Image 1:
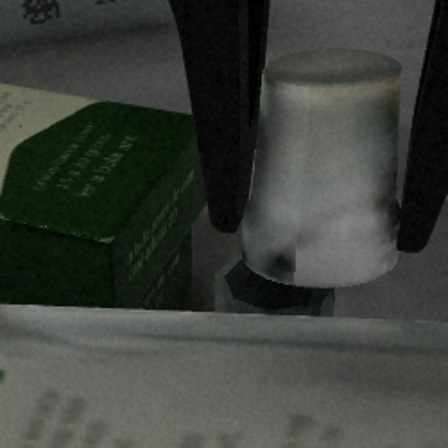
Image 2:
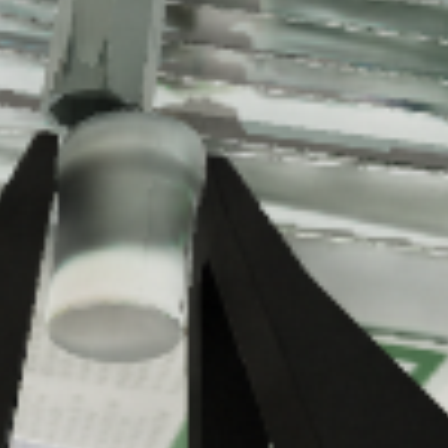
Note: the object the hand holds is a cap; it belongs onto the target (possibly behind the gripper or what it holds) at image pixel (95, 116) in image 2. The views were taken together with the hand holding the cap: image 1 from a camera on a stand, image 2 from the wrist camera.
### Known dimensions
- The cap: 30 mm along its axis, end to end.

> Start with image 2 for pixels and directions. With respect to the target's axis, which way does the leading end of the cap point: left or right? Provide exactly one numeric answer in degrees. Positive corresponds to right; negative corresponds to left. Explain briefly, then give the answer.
Leading end at (131, 150)
20 mm back along its center line: (120, 269)
If it were straight, that would be at (117, 280)
The difference has a component of 1.4 px right
At about 7.24 px/mm, that's 1.4 / 7.24 = 0.2 mm
Its back end leans asin(0.2 / 20) = 1° that way, so its leading end points left
Final answer: -1
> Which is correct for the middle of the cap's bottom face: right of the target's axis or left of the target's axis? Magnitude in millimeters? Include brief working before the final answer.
Leading end at (131, 150), target at (95, 116)
Gap along the axis ≈ 4.8 mm
Pushed straight on, it lands at (134, 121)
Its miss has a component of 39.9 px right
Scale that way ≈ 6.5 px/mm
Offset = 39.9 / 6.5 = 6.1 mm
Final answer: right, 6.1 mm
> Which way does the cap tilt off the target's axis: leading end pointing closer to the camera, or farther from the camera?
farther
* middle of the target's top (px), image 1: (274, 280)
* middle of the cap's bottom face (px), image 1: (318, 257)
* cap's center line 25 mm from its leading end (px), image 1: (330, 97)
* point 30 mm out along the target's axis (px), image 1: (280, 108)
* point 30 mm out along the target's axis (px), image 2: (68, 311)
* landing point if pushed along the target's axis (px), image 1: (316, 283)
